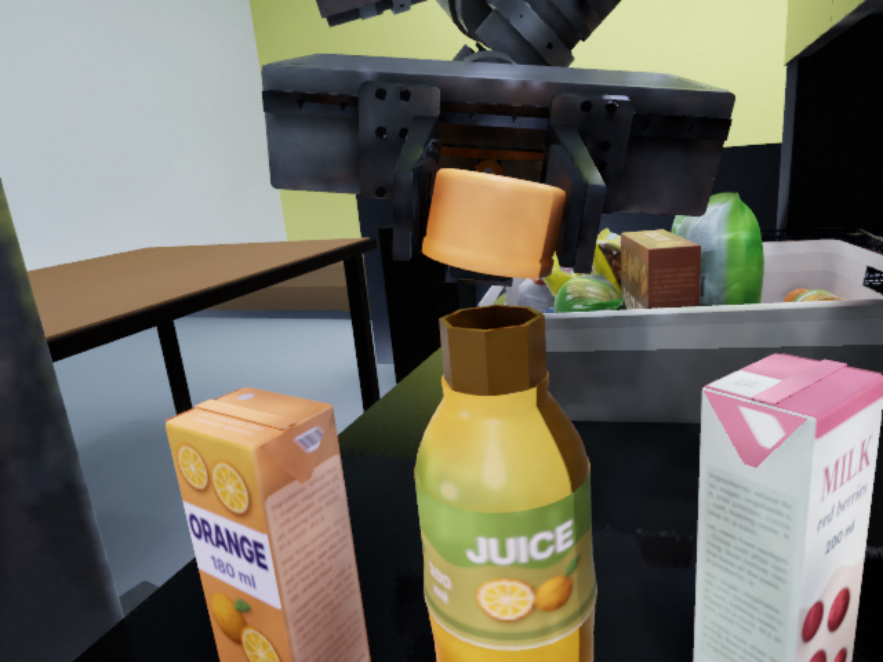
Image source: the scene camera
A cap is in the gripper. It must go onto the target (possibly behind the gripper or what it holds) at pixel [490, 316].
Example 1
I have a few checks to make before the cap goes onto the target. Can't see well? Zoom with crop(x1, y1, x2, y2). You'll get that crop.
crop(370, 150, 610, 390)
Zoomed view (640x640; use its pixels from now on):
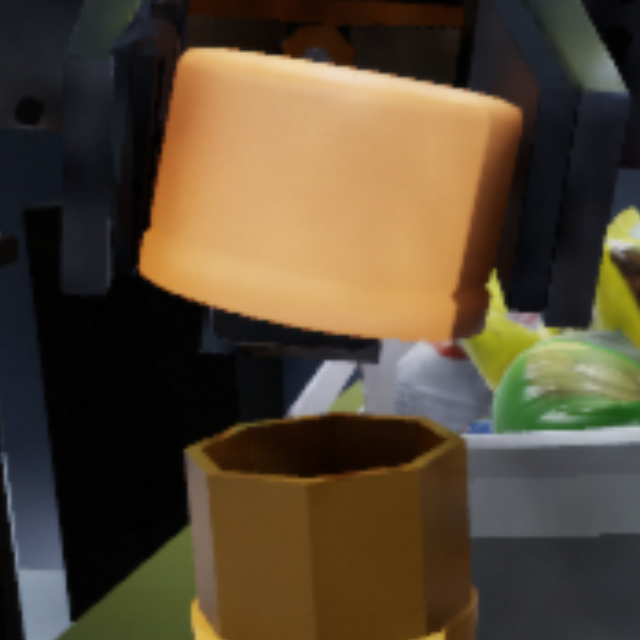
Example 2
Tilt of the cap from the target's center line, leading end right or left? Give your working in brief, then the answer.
Leading end at [311, 293]
10 mm back along its center line: [332, 181]
If it were straight, that would be at [303, 180]
The difference has a component of 28.9 px right
At about 11.56 px/mm, that's 28.9 / 11.56 = 2.5 mm
Its back end leans asin(2.5 / 10) = 14° that way, so its leading end points left
Final answer: left
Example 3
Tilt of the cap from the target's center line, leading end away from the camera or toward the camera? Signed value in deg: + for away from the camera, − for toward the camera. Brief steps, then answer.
If it were straight, the cap would be seen about 81° from end-on
It's seen about 80° from end-on
Its back end leans 81 - 80 = 1° toward the camera, so its leading end points away from the camera
Final answer: +1
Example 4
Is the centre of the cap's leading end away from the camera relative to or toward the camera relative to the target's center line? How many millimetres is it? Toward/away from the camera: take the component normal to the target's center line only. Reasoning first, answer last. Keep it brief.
Leading end at [311, 293], target at [321, 443]
Gap along the axis ≈ 13.8 mm
Pushed straight on, it lands at [321, 444]
Its miss has a component of 0.5 px toward the camera
Scale that way ≈ 2.79 px/mm
Offset = 0.5 / 2.79 = 0.2 mm
Final answer: 0.2 mm toward
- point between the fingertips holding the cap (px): [333, 194]
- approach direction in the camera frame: [0.09, 0.96, 0.27]
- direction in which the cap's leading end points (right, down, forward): [-0.16, 0.94, 0.30]
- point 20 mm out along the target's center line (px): [306, 223]
